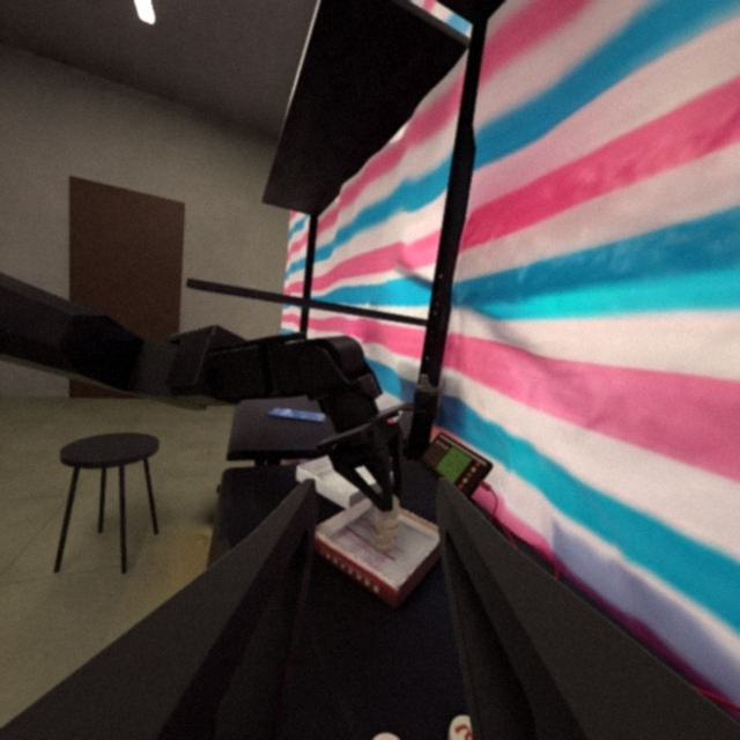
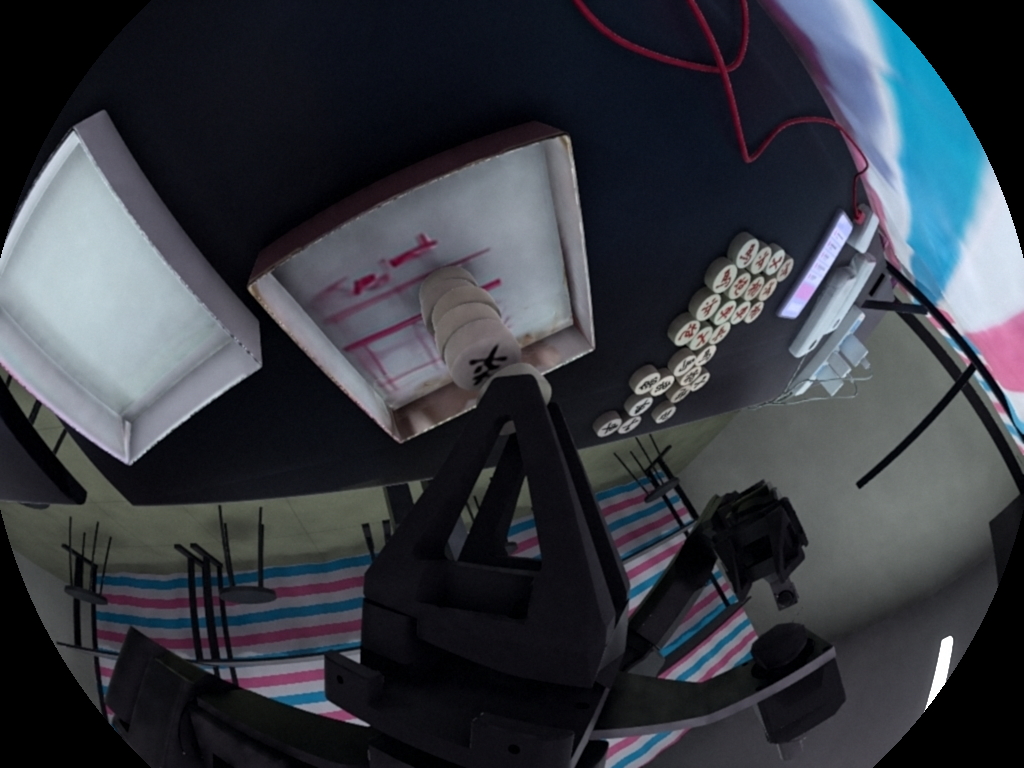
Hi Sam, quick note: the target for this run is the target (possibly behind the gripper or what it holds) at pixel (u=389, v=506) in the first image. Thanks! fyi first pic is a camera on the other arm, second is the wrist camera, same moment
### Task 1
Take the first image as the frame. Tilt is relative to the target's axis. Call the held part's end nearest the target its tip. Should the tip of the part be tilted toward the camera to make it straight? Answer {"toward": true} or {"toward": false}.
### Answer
{"toward": true}
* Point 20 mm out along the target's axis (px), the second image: [508, 409]
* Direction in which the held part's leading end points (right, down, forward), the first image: [-0.24, 0.93, 0.26]
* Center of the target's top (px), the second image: [487, 366]
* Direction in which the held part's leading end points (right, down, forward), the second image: [-0.54, -0.64, 0.54]
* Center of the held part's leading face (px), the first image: [386, 506]
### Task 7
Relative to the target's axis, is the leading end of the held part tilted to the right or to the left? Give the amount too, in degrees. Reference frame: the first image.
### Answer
Left, 8 degrees
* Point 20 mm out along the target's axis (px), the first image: [391, 491]
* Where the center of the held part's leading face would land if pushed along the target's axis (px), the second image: [501, 380]
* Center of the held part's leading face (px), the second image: [506, 390]
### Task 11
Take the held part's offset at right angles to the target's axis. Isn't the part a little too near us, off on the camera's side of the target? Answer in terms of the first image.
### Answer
Yes
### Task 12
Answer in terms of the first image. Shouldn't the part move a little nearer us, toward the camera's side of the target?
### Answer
No
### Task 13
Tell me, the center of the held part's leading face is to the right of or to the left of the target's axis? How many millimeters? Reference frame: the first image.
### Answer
Left, 3 mm
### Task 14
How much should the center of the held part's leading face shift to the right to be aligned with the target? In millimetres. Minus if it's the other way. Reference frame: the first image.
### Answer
3
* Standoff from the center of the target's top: 5 mm
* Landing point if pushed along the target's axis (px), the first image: [385, 510]
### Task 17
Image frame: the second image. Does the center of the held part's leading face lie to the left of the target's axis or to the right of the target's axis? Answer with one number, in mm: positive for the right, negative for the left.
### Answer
2
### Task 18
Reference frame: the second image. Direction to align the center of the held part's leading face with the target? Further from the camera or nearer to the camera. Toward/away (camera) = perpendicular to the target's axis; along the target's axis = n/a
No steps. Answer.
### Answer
Nearer
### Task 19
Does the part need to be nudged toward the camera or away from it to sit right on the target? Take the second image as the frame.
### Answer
Toward it
